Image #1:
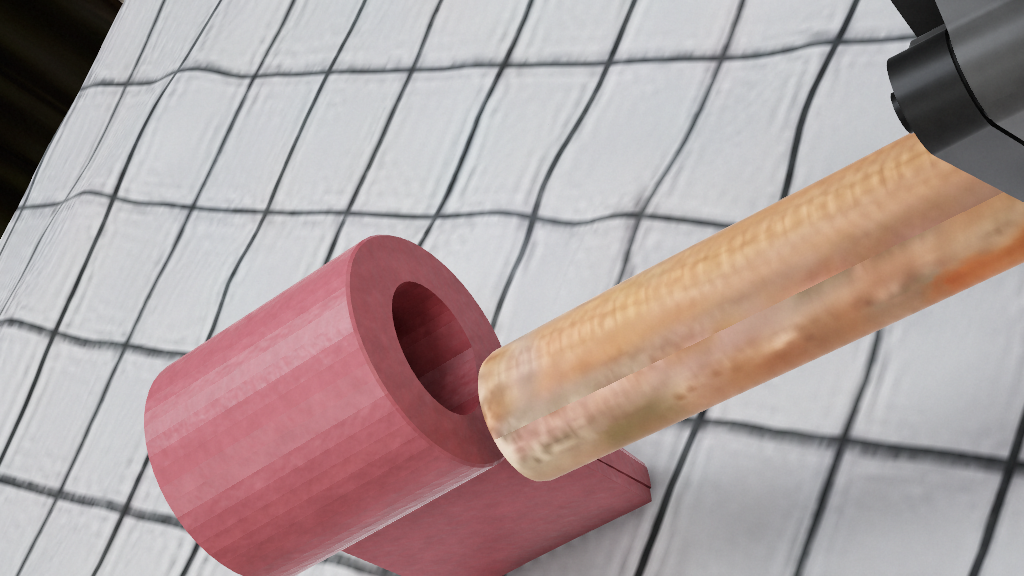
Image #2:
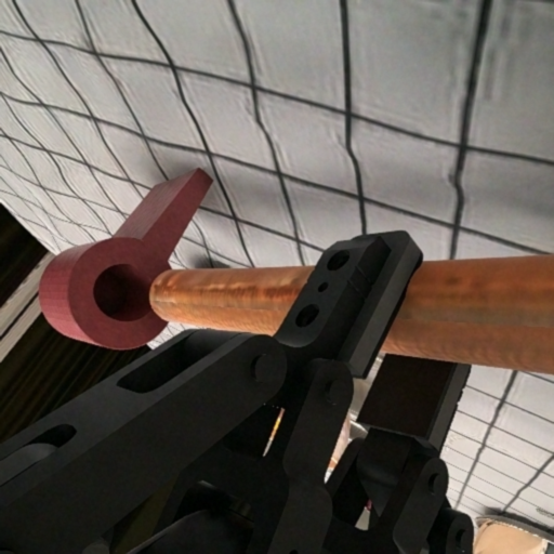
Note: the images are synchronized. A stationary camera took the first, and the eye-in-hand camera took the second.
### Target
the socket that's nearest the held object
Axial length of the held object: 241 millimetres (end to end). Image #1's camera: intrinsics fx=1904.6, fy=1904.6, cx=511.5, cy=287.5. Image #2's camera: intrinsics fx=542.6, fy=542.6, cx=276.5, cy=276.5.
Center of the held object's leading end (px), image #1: [514, 419]
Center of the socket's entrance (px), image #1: [437, 347]
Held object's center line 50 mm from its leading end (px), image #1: [741, 307]
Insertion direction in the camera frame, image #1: [-0.77, 0.47, 0.43]
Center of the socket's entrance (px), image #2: [125, 293]
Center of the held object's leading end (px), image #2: [174, 295]
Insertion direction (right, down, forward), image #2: [-0.58, 0.02, 0.82]
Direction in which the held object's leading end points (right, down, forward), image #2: [-0.62, 0.00, 0.79]
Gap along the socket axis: 8 mm
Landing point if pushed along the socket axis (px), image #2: [166, 295]
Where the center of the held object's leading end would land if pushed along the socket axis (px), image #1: [480, 439]
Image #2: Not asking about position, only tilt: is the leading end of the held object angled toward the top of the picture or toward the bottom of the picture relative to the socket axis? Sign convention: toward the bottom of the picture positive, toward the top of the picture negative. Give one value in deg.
-1
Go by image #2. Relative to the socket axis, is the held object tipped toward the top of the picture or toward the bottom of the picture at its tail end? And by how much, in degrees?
Down, 1°
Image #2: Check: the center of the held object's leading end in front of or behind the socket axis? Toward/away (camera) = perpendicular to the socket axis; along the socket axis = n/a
Behind
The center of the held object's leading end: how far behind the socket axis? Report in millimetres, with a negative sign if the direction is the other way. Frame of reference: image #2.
19
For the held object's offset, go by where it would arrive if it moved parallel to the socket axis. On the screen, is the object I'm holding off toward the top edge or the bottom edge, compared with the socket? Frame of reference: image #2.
bottom
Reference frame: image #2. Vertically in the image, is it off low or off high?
Low
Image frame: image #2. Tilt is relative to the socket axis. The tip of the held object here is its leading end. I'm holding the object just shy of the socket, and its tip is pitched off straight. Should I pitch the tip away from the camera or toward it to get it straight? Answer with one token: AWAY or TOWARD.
AWAY
